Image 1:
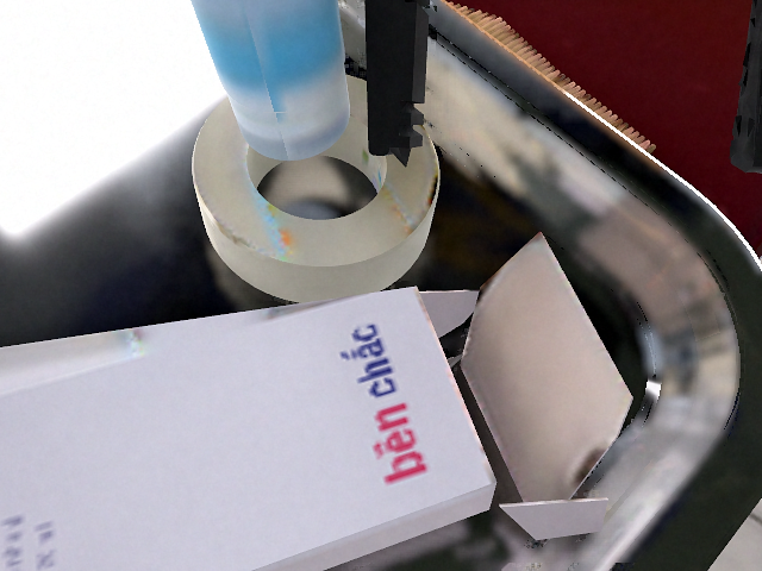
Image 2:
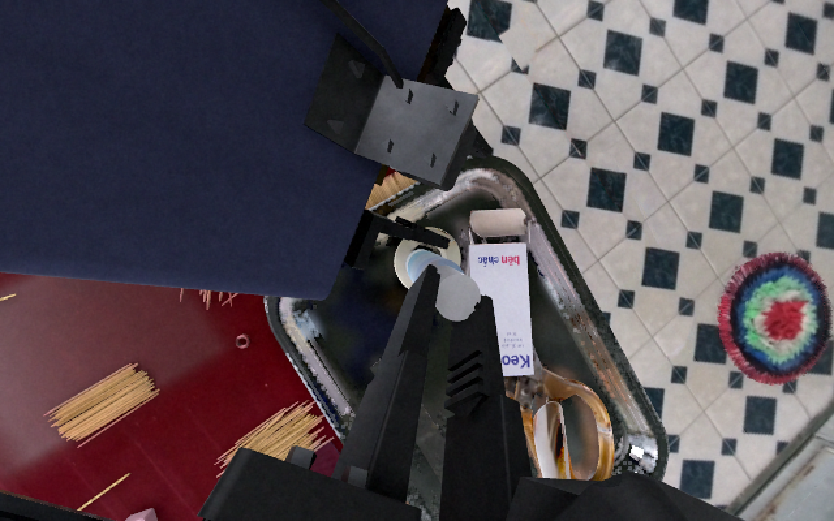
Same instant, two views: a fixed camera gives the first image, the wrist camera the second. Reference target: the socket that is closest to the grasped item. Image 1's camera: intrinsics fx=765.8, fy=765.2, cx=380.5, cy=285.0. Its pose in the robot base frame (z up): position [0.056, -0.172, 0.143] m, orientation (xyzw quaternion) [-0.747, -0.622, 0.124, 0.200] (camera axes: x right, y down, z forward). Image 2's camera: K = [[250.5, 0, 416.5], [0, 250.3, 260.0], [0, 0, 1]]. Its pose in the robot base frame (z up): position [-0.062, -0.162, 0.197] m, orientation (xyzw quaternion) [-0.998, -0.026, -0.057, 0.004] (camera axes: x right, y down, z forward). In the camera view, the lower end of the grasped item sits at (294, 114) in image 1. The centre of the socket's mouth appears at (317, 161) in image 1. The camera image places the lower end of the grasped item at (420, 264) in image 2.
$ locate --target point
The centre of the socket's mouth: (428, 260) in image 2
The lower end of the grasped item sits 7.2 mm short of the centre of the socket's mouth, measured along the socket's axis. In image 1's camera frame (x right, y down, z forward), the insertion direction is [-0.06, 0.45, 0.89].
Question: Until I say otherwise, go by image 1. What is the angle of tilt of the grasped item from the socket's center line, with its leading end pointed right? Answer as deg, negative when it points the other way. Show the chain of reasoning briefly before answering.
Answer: Leading end at (294, 114)
20 mm back along its center line: (276, 40)
If it were straight, that would be at (290, 36)
The difference has a component of 13.9 px left
At about 6.03 px/mm, that's 13.9 / 6.03 = 2.3 mm
Its back end leans asin(2.3 / 20) = 7° that way, so its leading end points right
So: 7
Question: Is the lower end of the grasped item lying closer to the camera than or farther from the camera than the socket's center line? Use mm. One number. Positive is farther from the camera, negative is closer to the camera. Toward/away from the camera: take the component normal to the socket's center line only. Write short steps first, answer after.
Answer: Leading end at (294, 114), socket at (317, 161)
Gap along the axis ≈ 7.2 mm
Pushed straight in, it lands at (296, 137)
Its miss has a component of 23.9 px farther from the camera
Scale that way ≈ 4.11 px/mm
Offset = 23.9 / 4.11 = 5.8 mm
So: 5.8
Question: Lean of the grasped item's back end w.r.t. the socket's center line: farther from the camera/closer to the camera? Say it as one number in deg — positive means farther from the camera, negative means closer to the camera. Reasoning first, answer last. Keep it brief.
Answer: If it were straight, the grasped item would be seen about 40° from end-on
It's seen about 38° from end-on
Its back end leans 40 - 38 = 2° closer to the camera, so its leading end points farther from the camera
So: -2
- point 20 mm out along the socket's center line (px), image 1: (316, 92)
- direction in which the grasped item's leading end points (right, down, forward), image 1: [0.05, 0.41, 0.91]
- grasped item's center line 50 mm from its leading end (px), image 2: (436, 278)
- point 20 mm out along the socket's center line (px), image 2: (433, 260)
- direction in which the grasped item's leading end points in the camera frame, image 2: [-0.14, -0.12, 0.98]
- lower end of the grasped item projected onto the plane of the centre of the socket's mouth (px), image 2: (419, 264)
